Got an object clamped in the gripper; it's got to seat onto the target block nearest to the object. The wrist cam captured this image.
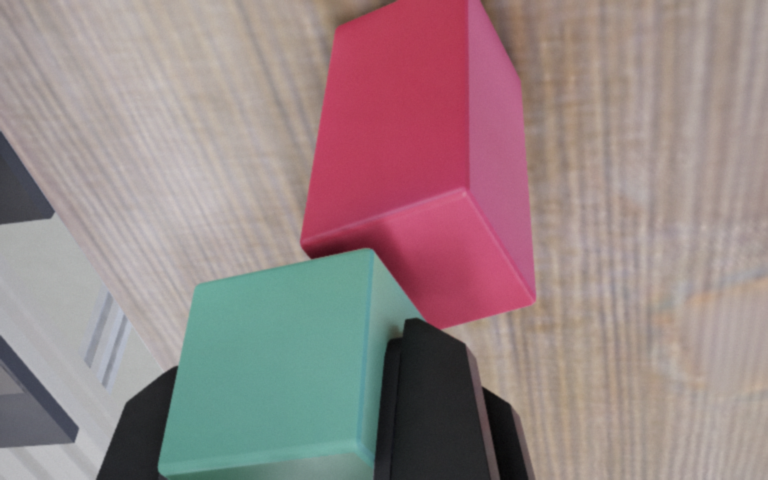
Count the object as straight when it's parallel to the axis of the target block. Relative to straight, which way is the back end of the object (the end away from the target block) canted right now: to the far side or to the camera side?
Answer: Far side
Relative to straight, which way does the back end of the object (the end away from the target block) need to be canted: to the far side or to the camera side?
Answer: Camera side
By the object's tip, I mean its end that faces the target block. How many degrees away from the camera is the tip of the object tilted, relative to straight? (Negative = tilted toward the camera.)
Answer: -7°
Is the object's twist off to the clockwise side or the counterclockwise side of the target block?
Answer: clockwise
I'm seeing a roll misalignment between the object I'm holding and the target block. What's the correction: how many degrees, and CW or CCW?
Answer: 5° CCW
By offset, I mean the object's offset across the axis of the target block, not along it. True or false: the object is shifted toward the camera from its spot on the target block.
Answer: False
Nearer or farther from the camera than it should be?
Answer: farther
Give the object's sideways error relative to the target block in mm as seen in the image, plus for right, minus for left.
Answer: -15 mm
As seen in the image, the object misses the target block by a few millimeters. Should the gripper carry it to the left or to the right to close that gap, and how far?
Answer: To the right, 15 mm
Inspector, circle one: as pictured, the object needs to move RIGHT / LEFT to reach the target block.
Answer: Right
